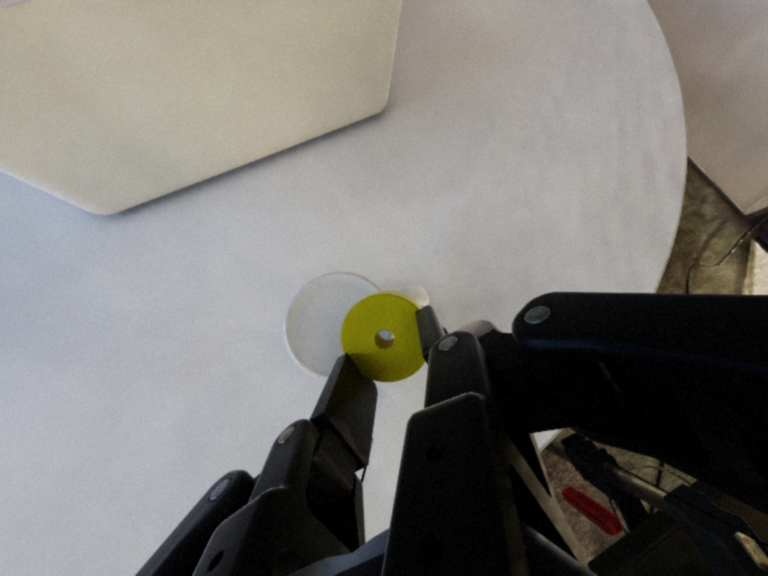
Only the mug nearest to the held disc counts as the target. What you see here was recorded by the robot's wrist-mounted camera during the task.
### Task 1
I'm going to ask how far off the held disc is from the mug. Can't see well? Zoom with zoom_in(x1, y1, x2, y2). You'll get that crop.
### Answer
zoom_in(250, 170, 560, 480)
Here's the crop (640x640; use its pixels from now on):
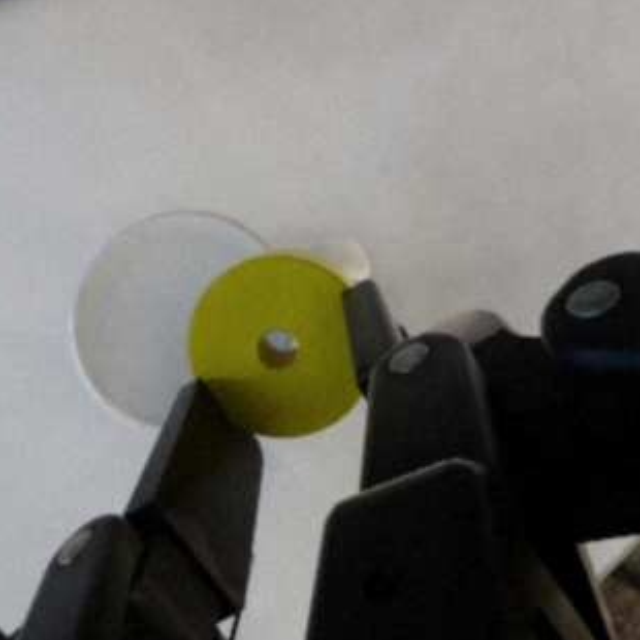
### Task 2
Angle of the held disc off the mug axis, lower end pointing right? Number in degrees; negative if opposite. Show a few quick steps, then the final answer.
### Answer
Lower end at (284, 333)
10 mm back along its center line: (279, 348)
If it were straight, that would be at (287, 326)
The difference has a component of 7.8 px left
At about 5.18 px/mm, that's 7.8 / 5.18 = 1.5 mm
Its upper end leans asin(1.5 / 10) = 9° that way, so its lower end points right
Answer: 9
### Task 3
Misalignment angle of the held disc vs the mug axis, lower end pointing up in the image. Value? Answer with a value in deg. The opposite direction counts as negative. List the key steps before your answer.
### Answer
Lower end at (284, 333)
10 mm back along its center line: (279, 348)
If it were straight, that would be at (287, 326)
The difference has a component of 21.2 px down in the image
At about 5.23 px/mm, that's 21.2 / 5.23 = 4.1 mm
Its upper end leans asin(4.1 / 10) = 24° that way, so its lower end points up in the image
Answer: 24
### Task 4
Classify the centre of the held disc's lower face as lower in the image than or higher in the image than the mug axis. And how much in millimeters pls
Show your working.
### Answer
Lower end at (284, 333), mug at (184, 316)
Gap along the axis ≈ 37.9 mm
Pushed straight on, it lands at (277, 350)
Its miss has a component of 33.5 px down in the image
Scale that way ≈ 3.61 px/mm
Offset = 33.5 / 3.61 = 9.3 mm
Answer: 9.3 mm lower
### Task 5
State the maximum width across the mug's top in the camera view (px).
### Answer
192
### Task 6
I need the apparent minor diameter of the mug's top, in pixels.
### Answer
182
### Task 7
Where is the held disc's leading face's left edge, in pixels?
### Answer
(200, 328)
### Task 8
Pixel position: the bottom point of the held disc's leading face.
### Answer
(288, 414)
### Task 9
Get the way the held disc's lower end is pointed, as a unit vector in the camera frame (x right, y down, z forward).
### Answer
[0.12, -0.13, 0.98]
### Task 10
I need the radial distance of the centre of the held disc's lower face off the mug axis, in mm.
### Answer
27.7
